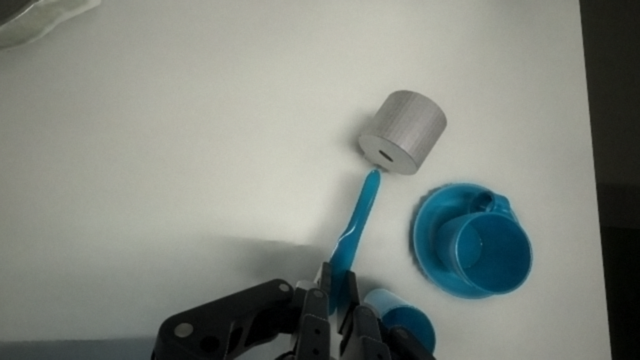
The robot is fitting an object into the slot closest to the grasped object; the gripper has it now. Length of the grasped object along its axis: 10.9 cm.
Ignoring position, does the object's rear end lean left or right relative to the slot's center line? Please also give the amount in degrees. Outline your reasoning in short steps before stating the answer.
Leading end at (376, 170)
50 mm back along its center line: (353, 232)
If it were straight, that would be at (339, 224)
The difference has a component of 15.9 px right
At about 1.4 px/mm, that's 15.9 / 1.4 = 11.4 mm
Its rear end leans asin(11.4 / 50) = 13° that way, so its leading end points left
Answer: 13 degrees right
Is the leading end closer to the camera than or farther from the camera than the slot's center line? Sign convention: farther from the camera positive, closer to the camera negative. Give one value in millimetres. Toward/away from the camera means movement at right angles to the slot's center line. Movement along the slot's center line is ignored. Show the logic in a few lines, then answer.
Leading end at (376, 170), slot at (386, 156)
Gap along the axis ≈ 15.2 mm
Pushed straight in, it lands at (387, 154)
Its miss has a component of 1.9 px closer to the camera
Scale that way ≈ 0.49 px/mm
Offset = 1.9 / 0.49 = 3.9 mm
Answer: -3.9
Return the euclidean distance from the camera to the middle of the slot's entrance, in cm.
19.4 cm
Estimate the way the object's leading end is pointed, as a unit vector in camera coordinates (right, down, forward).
[0.38, -0.91, 0.18]
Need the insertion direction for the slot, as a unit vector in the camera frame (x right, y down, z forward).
[0.58, -0.80, 0.14]
